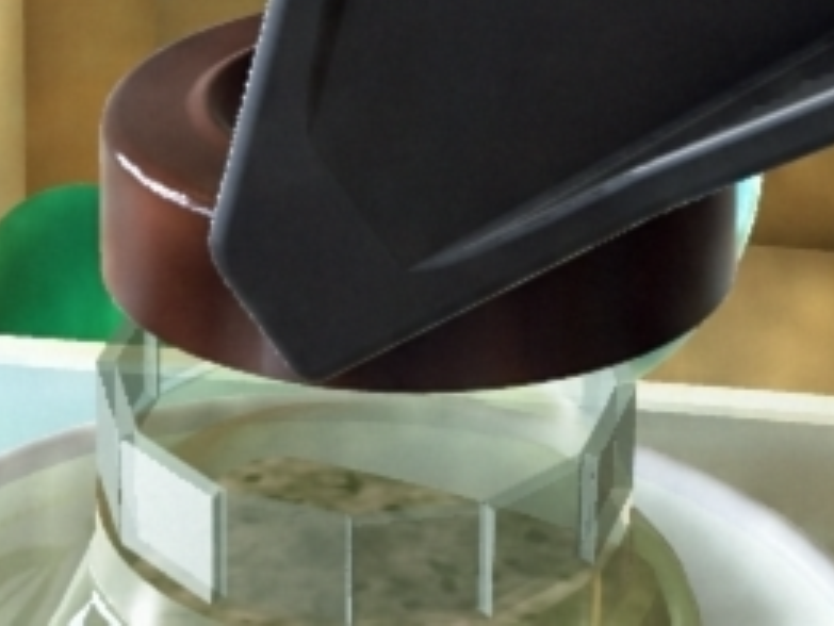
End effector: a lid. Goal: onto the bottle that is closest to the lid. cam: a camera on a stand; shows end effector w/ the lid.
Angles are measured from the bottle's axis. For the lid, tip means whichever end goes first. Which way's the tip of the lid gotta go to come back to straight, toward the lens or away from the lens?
Away

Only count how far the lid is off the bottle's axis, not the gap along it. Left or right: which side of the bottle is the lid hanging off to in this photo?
right

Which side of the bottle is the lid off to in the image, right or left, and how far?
Right, 3.6 mm

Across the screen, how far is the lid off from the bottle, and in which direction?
3.6 mm to the right

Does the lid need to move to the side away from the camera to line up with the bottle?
Yes

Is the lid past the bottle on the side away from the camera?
No

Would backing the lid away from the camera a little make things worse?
No
